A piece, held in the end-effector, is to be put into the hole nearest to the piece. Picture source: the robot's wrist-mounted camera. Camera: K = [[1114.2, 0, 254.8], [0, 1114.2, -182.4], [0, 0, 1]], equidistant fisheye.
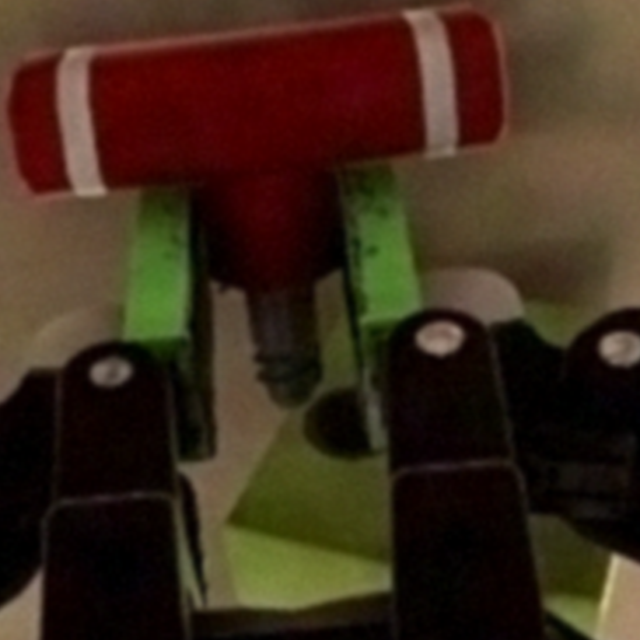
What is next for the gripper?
Tilt the piece's back end 14° to the near side, pivoting on its leading end. Move the piece 0.9 cm right and 0.6 cm to the far side. Then push it straight in.
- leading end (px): x=292, y=400
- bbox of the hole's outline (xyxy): [313, 392, 398, 452]
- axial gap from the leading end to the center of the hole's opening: 1.3 cm
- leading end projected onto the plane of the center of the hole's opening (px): x=300, y=454
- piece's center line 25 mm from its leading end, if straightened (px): x=276, y=274
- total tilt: 14°
